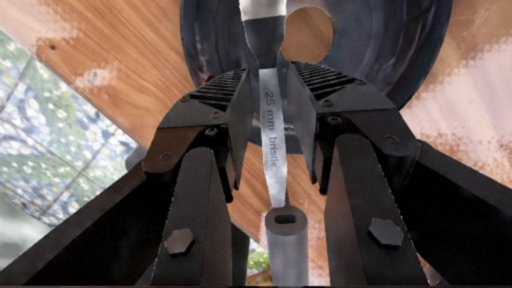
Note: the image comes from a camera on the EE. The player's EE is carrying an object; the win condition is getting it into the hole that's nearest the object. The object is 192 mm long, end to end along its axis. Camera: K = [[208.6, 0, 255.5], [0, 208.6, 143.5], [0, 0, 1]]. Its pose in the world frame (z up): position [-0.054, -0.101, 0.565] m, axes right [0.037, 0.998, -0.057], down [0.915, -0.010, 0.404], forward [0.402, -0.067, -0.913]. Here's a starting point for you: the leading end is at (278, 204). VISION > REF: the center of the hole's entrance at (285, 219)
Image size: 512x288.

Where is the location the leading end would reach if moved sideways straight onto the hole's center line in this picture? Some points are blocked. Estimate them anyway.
(284, 210)
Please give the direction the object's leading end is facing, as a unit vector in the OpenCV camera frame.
[0.11, 0.90, 0.43]
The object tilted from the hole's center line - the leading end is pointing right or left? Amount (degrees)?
1° left
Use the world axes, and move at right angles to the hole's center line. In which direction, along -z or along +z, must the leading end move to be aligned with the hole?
+z
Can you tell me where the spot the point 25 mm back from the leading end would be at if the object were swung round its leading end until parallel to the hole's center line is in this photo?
(275, 175)
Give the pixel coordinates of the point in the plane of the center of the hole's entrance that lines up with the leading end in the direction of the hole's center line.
(278, 212)
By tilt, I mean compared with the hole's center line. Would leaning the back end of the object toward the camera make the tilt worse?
Yes
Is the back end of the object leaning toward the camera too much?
Yes
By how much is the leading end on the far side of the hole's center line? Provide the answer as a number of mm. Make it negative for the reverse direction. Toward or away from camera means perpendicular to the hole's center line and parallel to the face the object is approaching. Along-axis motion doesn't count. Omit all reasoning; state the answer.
7.1
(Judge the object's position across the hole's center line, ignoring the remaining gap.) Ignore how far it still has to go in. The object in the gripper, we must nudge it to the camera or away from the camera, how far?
To the camera, 7.1 mm.
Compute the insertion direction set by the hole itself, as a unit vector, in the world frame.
[1.00, 0.08, 0.00]
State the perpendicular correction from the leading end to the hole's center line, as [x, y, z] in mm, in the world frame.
[-0.4, 4.3, 7.1]
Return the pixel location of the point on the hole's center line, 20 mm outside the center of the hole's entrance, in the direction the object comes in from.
(283, 196)
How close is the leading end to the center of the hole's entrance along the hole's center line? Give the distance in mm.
7.3 mm
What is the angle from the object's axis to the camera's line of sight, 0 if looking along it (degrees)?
48
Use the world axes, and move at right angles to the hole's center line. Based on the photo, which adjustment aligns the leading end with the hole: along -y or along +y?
+y
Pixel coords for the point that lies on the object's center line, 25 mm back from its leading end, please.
(276, 175)
